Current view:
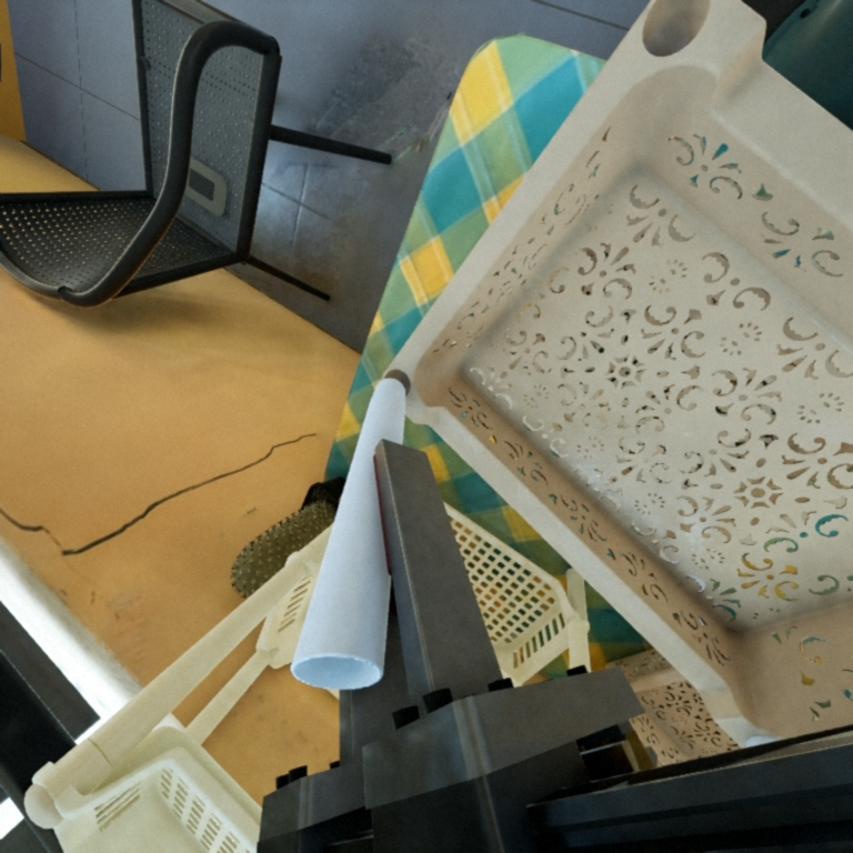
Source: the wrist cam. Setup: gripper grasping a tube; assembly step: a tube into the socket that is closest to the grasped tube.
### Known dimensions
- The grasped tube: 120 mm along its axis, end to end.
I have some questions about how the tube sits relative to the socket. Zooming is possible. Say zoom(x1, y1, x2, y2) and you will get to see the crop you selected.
zoom(250, 310, 420, 480)
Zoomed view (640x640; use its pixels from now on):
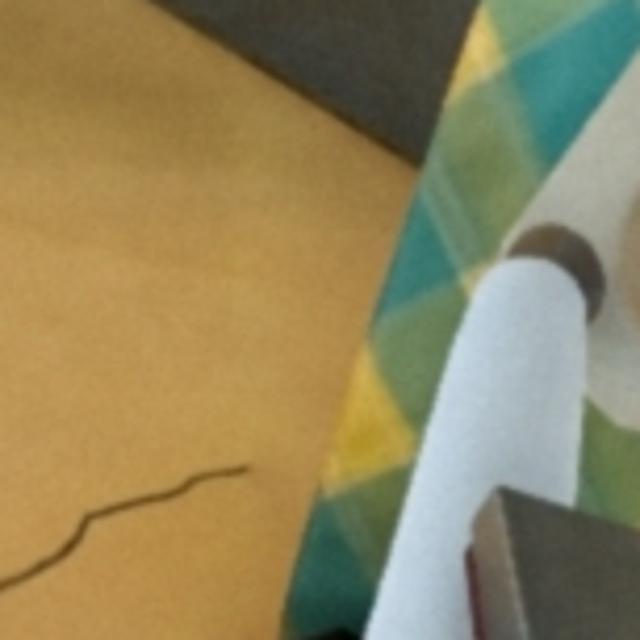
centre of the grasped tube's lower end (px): x=529, y=306
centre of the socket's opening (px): x=554, y=280
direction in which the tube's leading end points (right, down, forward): [-0.01, -0.56, 0.83]
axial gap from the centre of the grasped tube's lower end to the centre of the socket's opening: 7.7 mm
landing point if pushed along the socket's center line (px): x=555, y=296
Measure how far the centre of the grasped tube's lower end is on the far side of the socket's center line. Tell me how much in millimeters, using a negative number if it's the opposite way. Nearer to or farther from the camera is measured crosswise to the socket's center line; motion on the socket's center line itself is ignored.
0.7
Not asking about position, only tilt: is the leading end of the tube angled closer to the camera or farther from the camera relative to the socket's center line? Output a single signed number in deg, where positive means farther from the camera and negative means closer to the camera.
16
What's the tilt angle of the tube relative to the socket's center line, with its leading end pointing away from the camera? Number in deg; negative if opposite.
16
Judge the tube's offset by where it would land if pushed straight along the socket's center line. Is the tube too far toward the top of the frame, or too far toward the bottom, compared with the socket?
Too far toward the bottom
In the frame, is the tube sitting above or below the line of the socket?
Below
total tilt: 28°
